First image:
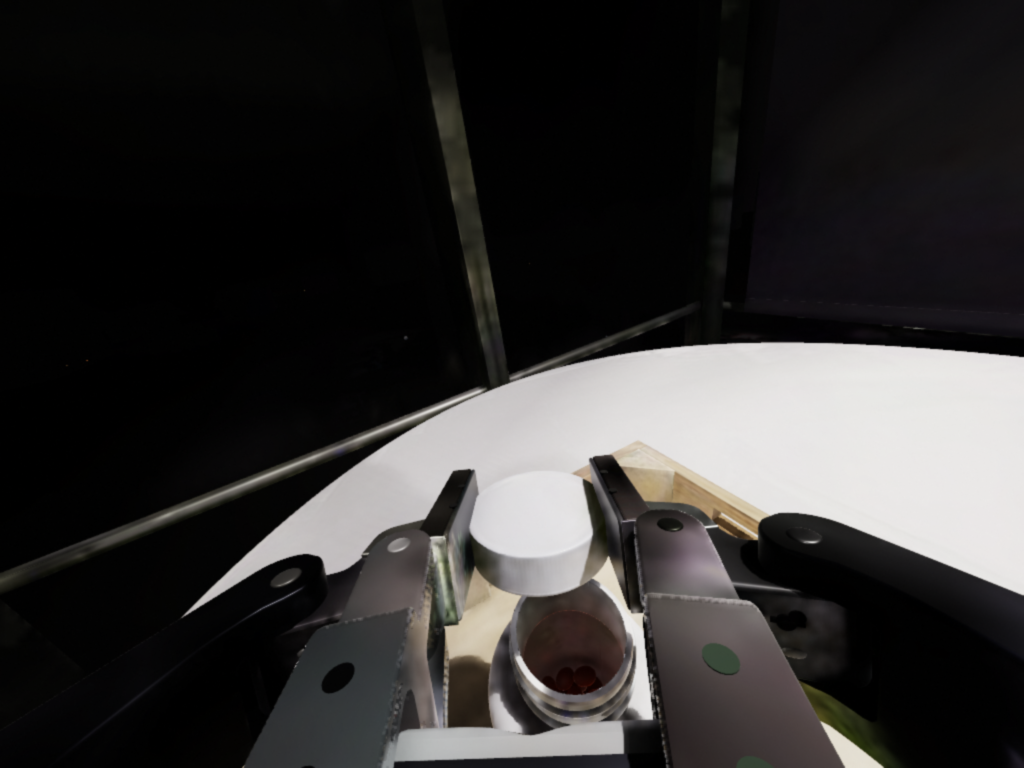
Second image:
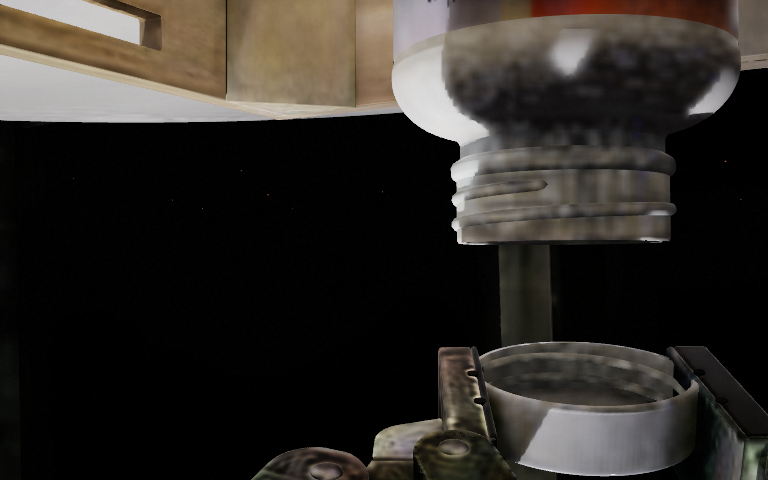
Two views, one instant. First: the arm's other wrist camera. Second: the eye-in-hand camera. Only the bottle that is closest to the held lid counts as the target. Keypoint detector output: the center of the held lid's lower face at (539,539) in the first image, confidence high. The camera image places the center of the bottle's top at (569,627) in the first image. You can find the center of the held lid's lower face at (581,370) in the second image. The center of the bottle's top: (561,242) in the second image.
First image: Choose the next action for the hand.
Tilt the held lid's tail end 10° towards the camera, pivoting on its leading end. Shift the held lid 5 mm right and 12 mm towards the camera. Then guide it straight on.
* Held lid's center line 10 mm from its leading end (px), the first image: (535,509)
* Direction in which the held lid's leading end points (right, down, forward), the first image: [0.13, 0.96, 0.24]
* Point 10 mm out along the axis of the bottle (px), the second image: (562,302)
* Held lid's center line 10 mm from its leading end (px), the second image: (580,423)
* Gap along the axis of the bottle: 23 mm
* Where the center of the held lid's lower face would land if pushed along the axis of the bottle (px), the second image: (579,244)
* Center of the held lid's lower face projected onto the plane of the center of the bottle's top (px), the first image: (547,590)
